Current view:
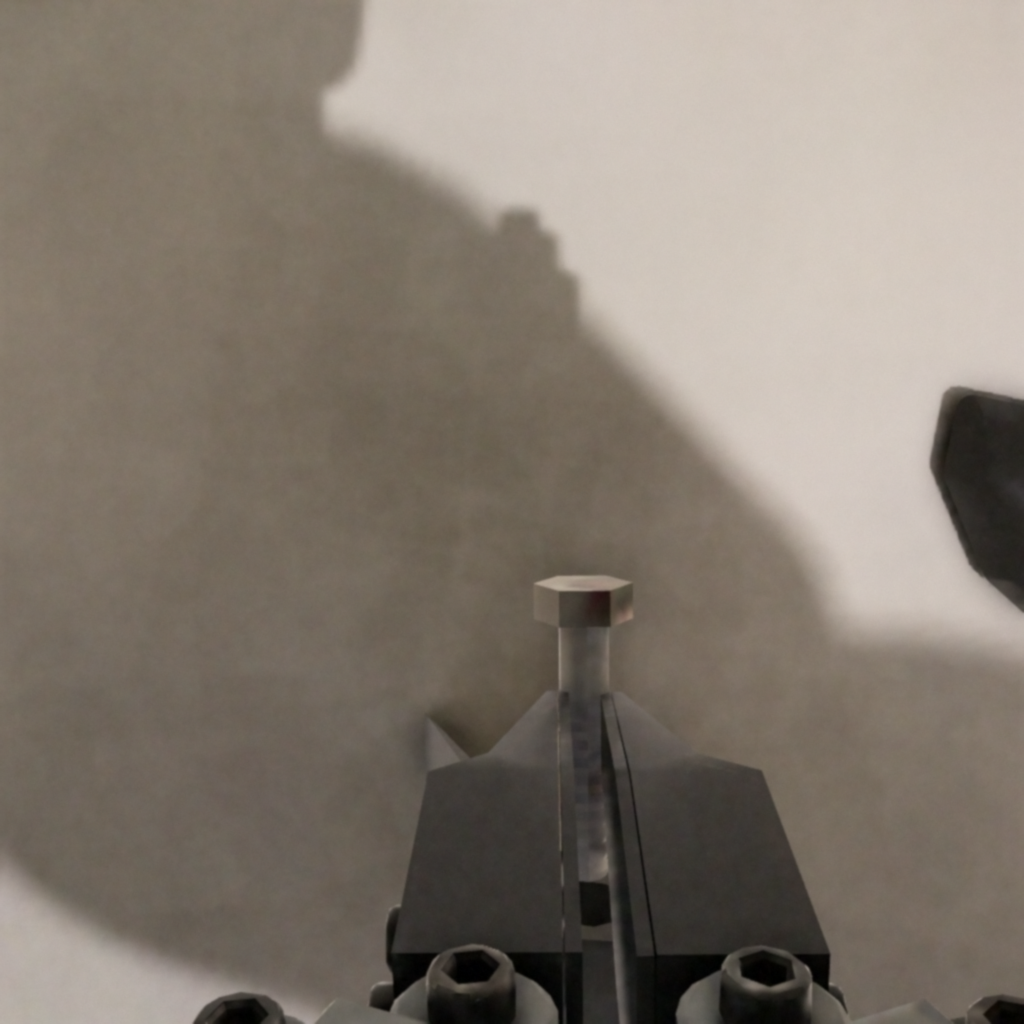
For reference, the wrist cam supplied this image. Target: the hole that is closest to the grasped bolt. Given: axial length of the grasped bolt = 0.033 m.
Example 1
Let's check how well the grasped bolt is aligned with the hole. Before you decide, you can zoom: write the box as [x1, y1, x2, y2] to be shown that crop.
[440, 590, 860, 1010]
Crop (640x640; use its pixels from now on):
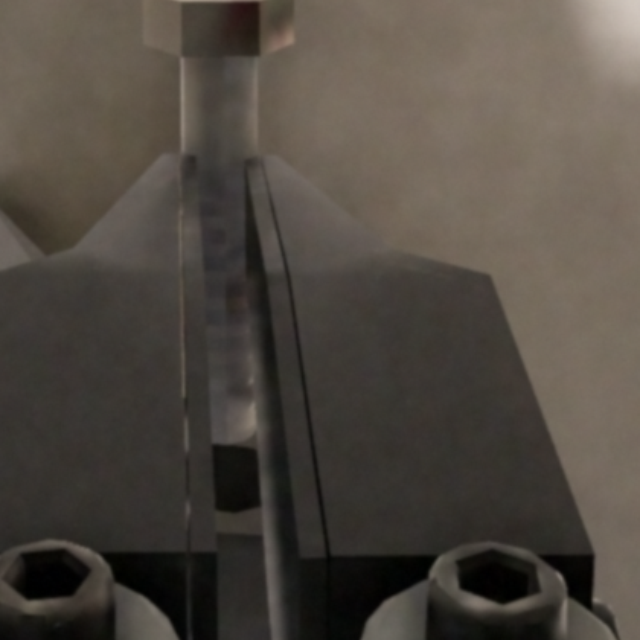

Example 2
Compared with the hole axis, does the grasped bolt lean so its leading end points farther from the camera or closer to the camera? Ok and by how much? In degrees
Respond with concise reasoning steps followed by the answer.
Leading end at (221, 431)
30 mm back along its center line: (218, 36)
If it were straight, that would be at (226, 51)
The difference has a component of 19.3 px farther from the camera
At about 4.68 px/mm, that's 19.3 / 4.68 = 4.1 mm
Its back end leans asin(4.1 / 30) = 8° that way, so its leading end points closer to the camera
Answer: 8 degrees closer

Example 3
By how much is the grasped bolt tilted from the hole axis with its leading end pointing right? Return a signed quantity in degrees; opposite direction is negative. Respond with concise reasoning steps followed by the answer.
Leading end at (221, 431)
30 mm back along its center line: (218, 36)
If it were straight, that would be at (226, 51)
The difference has a component of 8.0 px left
At about 13.97 px/mm, that's 8.0 / 13.97 = 0.6 mm
Its back end leans asin(0.6 / 30) = 1° that way, so its leading end points right
Answer: 1

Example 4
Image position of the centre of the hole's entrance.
(225, 477)

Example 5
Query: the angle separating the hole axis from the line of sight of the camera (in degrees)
58

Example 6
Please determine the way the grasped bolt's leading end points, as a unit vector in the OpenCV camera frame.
[0.01, 0.99, 0.11]

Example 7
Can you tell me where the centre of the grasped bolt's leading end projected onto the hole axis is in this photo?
(225, 430)

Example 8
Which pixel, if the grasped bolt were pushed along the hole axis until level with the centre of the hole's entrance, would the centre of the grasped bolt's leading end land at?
(221, 478)
